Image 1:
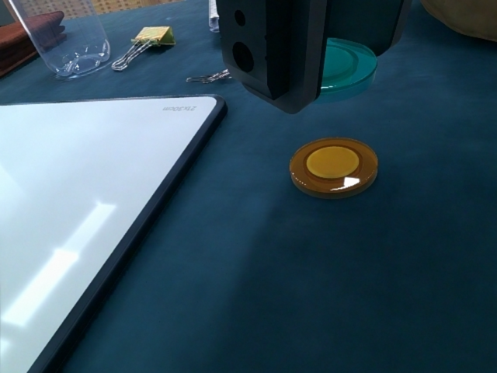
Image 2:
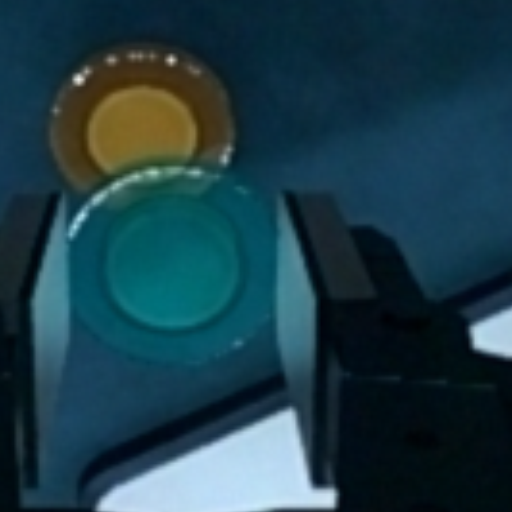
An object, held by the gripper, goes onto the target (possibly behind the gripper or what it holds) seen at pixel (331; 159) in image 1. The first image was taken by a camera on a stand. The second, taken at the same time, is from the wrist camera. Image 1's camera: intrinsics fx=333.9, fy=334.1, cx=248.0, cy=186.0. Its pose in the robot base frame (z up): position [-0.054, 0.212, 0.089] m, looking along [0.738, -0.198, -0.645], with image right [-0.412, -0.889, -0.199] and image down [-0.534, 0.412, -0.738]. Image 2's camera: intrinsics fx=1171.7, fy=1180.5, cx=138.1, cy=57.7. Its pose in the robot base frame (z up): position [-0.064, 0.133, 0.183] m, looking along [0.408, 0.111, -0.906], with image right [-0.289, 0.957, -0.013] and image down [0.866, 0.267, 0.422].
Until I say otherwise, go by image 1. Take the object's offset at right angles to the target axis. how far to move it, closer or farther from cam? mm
farther, 4 mm
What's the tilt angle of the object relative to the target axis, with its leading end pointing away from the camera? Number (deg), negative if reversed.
4.1
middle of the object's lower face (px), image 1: [318, 78]
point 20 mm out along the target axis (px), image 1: [329, 108]
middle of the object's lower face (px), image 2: [171, 250]
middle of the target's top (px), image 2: [142, 139]
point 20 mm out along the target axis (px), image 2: [140, 204]
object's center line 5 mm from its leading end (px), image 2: [172, 267]
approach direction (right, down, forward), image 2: [0.01, -0.42, 0.91]
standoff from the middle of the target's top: 32 mm
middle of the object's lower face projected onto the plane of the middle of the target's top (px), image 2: [169, 138]
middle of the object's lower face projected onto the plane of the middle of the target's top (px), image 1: [324, 166]
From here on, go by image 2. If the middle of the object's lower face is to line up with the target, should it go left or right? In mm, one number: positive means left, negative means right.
4
